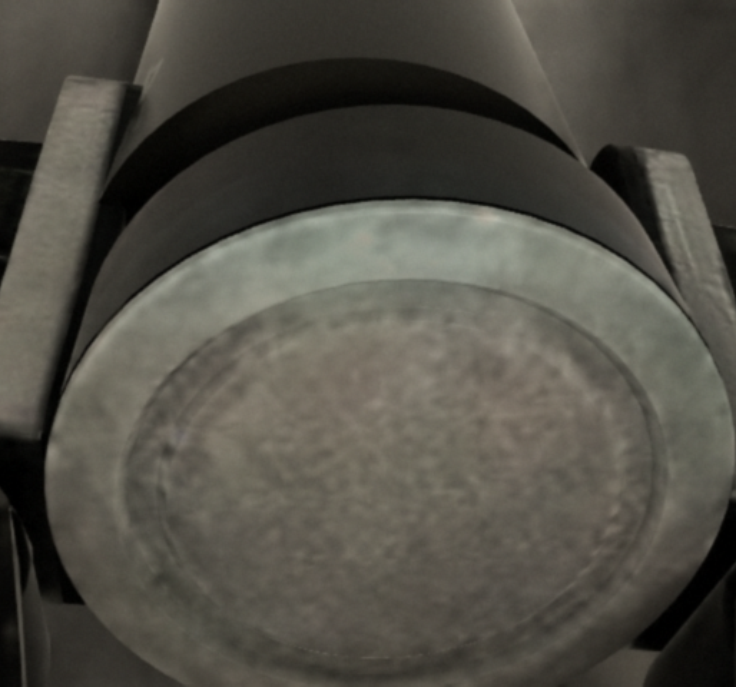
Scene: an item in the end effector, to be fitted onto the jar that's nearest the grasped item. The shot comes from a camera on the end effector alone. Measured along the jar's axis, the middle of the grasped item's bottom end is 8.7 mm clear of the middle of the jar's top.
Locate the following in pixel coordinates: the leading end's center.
x=380, y=384
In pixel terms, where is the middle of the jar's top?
x=351, y=315
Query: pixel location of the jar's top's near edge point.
x=329, y=55
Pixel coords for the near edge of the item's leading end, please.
x=361, y=105
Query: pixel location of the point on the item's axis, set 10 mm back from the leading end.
x=391, y=482
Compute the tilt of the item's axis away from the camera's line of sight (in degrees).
37 degrees
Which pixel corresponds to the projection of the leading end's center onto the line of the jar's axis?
x=355, y=388
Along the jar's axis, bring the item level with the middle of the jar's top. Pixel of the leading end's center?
x=374, y=312
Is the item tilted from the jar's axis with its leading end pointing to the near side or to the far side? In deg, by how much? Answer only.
Far side, 2 degrees
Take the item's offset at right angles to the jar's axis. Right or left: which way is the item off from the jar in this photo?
It's off to the right.
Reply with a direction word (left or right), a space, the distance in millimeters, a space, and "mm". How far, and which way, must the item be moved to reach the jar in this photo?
left 1.7 mm
